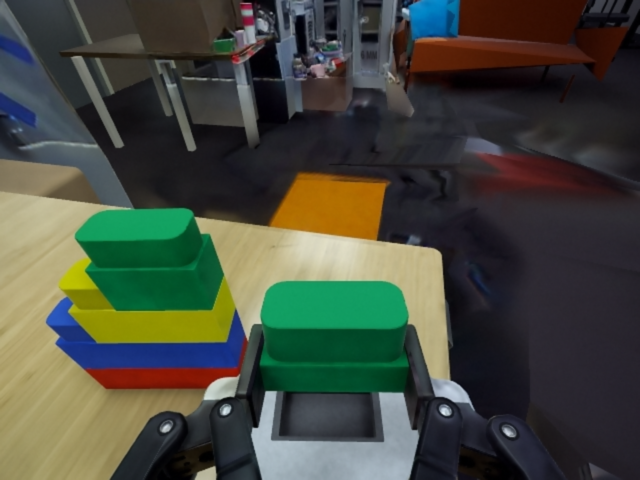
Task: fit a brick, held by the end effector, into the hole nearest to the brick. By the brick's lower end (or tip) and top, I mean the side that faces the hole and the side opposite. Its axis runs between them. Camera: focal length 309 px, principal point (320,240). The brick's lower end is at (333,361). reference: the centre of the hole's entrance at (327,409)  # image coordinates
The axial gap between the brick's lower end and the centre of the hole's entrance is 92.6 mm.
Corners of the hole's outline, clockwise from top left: (284,385), (371,386), (376,437), (278,436)
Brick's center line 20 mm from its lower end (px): (333,333)
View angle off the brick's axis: 36 degrees
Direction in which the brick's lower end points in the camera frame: [0.03, 0.84, 0.54]
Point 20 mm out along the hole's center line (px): (326,398)
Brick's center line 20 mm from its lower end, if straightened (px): (333,339)
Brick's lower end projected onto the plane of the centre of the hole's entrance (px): (334,428)
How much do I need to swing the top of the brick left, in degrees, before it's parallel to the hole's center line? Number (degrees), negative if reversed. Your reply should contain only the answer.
1
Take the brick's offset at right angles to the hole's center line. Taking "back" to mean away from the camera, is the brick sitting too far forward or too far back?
too far forward
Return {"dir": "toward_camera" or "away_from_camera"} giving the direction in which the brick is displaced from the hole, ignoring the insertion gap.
{"dir": "toward_camera"}
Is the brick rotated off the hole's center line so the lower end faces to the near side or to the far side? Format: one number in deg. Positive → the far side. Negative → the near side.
-9
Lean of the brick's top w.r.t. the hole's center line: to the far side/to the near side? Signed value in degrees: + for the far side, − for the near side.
9
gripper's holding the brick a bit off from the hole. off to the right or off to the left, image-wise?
to the right
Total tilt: 9 degrees
